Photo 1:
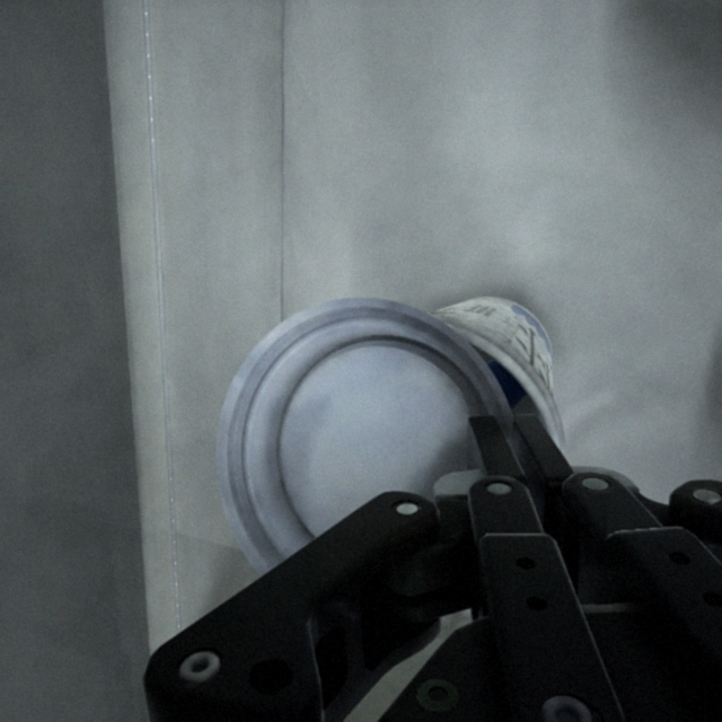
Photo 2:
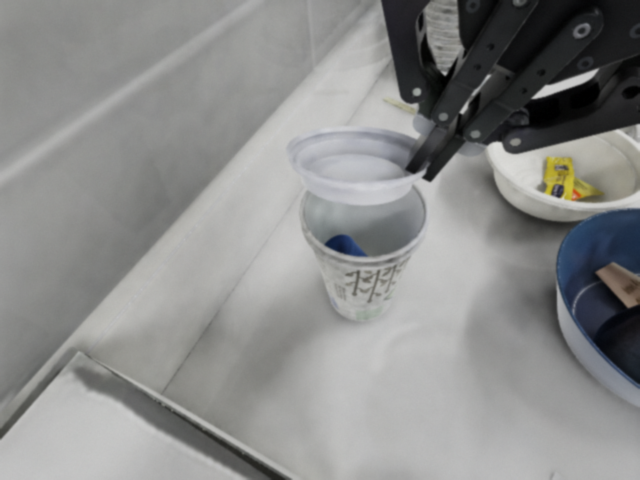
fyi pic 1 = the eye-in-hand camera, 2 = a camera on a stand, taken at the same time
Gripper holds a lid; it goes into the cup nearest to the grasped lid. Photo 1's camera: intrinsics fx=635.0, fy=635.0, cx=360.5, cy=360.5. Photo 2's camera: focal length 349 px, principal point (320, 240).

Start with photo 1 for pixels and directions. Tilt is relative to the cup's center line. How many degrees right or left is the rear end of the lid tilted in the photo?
2° left.
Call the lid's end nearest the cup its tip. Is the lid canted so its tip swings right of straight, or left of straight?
Right
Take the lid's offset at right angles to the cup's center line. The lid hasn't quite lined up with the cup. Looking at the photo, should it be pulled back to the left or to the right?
It should be pulled back to the right.
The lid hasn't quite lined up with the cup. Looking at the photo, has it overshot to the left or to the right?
It has overshot to the left.
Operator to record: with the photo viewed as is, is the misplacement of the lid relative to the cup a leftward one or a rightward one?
Leftward
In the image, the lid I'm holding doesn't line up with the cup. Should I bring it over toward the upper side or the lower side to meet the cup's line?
lower
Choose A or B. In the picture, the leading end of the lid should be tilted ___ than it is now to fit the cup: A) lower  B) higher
B
